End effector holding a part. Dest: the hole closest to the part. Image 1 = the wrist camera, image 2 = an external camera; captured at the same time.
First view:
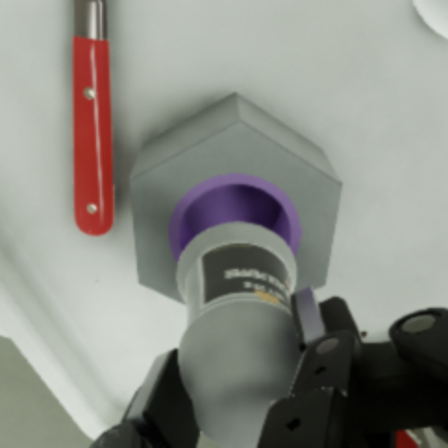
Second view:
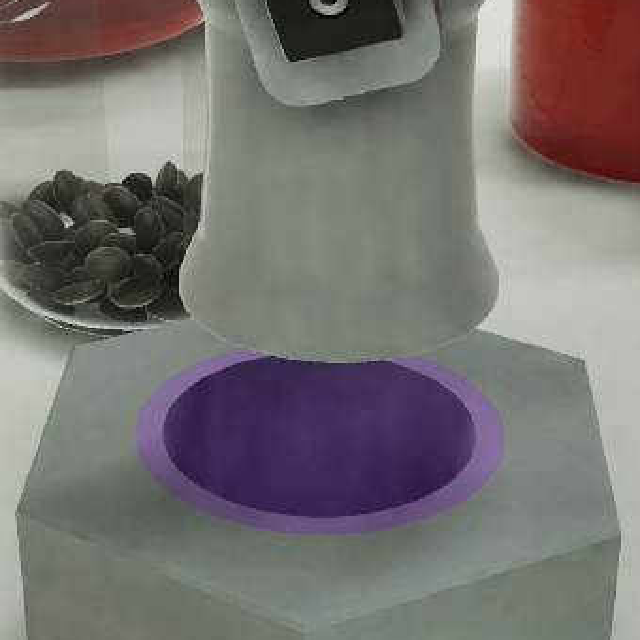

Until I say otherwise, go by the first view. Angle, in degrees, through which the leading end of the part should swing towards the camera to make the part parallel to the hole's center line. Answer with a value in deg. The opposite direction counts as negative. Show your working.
If it were straight, the part would be seen about 32° from end-on
It's seen about 32° from end-on
Its rear end leans 32 - 32 = 0°
Answer: 0
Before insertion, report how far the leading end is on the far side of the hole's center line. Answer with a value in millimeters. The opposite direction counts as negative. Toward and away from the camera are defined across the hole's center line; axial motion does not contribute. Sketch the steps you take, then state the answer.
The first view: leading end at (236, 274), hole at (235, 237)
The second view: leading end at (337, 289), hole at (318, 428)
Let g be the gap along the axis, d the offset away from the first view's camera, and s the offset to the right in the first view
s ≈ -0.5 mm
In the first view it looks 13.9 mm out along the axis: 0.47 g + 0.88 d = 13.9
In the second view it looks 19.4 mm out along the axis: 0.85 g - 0.23 d + 0.47 s = 19.4
Solving: g = 23.9 mm, d = 3.0 mm
Answer: 3.0
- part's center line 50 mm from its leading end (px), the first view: (245, 366)
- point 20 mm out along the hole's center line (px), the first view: (237, 262)
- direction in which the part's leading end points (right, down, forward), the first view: [-0.05, -0.56, 0.82]
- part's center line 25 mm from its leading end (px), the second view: (339, 121)
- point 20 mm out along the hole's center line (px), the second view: (318, 307)
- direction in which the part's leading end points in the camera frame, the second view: [0.04, 0.89, 0.46]
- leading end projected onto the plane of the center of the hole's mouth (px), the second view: (335, 434)
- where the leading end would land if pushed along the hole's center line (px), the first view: (234, 243)
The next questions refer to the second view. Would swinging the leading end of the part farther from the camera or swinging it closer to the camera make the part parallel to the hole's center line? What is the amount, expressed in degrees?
0 degrees
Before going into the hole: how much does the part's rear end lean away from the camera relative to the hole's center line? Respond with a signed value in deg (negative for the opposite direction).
0
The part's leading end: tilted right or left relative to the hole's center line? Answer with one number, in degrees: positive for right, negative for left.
0
